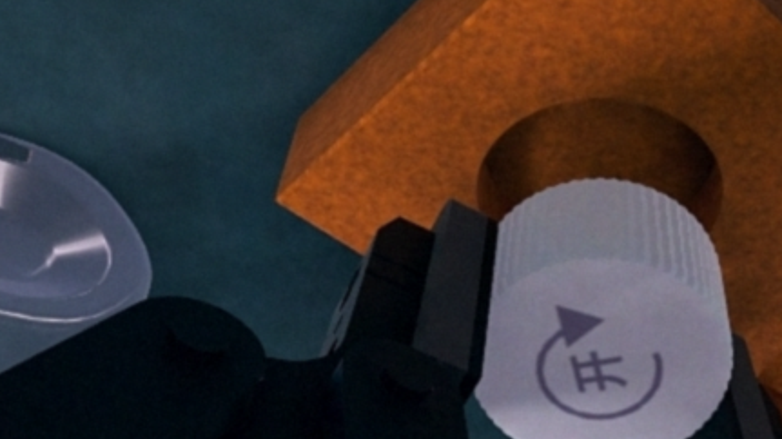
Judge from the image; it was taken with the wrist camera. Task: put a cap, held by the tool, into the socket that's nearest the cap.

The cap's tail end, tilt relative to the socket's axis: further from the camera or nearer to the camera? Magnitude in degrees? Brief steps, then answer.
If it were straight, the cap would be seen about 47° from end-on
It's seen about 33° from end-on
Its tail end leans 47 - 33 = 14° nearer to the camera, so its leading end points further from the camera
Final answer: nearer, 14 degrees

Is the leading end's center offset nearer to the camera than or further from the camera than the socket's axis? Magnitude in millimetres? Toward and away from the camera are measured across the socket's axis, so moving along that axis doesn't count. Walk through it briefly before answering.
Leading end at [599, 284], socket at [599, 198]
Gap along the axis ≈ 21.2 mm
Pushed straight in, it lands at [599, 177]
Its miss has a component of 20.6 px nearer to the camera
Scale that way ≈ 5.13 px/mm
Offset = 20.6 / 5.13 = 4.0 mm
Final answer: nearer, 4.0 mm

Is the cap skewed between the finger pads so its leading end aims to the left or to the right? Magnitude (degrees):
right, 1 degree

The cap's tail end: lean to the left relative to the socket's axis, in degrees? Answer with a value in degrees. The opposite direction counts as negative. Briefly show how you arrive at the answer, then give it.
Leading end at [599, 284]
10 mm back along its center line: [599, 329]
If it were straight, that would be at [598, 343]
The difference has a component of 0.3 px to the right
At about 8.06 px/mm, that's 0.3 / 8.06 = 0.0 mm
Its tail end leans asin(0.0 / 10) = 0° that way
Final answer: 0

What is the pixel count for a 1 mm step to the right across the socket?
6.8

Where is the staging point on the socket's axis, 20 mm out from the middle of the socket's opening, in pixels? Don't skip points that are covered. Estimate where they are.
[598, 298]

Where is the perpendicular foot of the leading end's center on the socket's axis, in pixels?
[598, 305]
